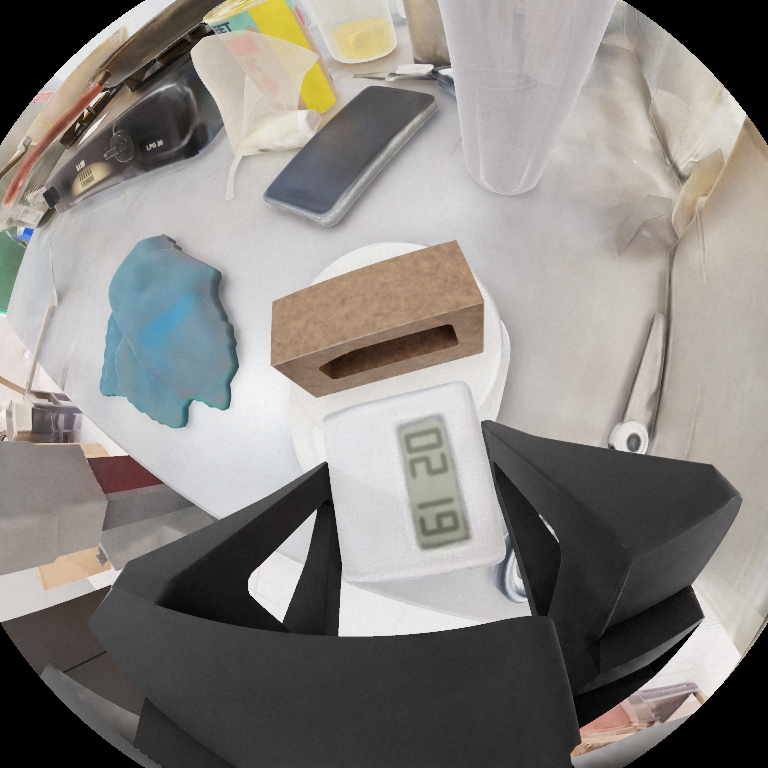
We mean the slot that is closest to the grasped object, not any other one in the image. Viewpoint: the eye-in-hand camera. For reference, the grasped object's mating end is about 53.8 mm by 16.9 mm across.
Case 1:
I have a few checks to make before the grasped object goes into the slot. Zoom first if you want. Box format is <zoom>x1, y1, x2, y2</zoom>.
<zoom>90, 200, 550, 660</zoom>
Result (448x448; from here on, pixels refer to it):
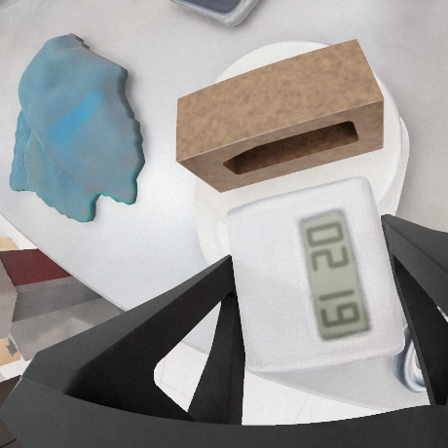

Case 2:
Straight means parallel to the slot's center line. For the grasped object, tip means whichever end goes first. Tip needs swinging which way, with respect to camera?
Away from the camera.

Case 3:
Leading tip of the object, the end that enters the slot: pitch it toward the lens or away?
Away

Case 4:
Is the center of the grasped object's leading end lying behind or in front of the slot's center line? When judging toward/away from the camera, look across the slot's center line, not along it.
In front

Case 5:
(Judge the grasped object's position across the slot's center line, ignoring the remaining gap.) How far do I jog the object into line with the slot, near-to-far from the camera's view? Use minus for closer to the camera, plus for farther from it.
+1.5 mm

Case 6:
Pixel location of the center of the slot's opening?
(289, 149)

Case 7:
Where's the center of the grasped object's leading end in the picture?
(296, 195)

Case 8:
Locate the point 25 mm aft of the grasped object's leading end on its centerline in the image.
(309, 265)

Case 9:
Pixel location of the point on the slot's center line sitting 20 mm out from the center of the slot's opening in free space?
(298, 196)

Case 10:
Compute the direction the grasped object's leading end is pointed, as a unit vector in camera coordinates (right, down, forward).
[-0.17, -0.92, 0.35]

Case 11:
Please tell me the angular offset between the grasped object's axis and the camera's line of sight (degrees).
73

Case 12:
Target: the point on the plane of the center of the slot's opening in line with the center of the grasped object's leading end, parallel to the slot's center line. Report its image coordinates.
(287, 147)

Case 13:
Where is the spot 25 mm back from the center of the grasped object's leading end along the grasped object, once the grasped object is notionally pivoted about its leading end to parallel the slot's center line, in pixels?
(310, 264)
